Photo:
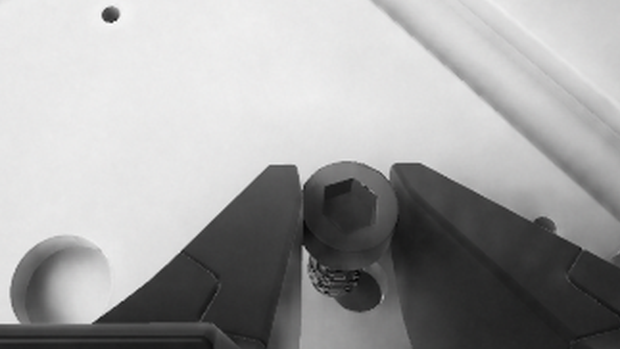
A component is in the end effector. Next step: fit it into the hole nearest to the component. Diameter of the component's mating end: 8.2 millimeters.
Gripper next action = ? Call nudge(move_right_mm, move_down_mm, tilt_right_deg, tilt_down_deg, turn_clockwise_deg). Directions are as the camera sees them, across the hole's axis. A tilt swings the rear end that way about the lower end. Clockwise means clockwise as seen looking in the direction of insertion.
nudge(4.0, 1.5, -3, 5, 0)
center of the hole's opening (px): [358, 283]
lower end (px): [333, 271]
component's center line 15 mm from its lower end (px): [341, 239]
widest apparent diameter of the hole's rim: 57 px
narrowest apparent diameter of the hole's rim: 54 px
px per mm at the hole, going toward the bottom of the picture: 6.2
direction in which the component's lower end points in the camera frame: [0.03, 0.51, 0.86]
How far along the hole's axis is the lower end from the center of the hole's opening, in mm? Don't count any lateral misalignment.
Unclear when looking along the axis: about 0 to 7 mm. A look from the side would settle it.
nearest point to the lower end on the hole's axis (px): [359, 280]
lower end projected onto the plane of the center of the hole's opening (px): [333, 274]
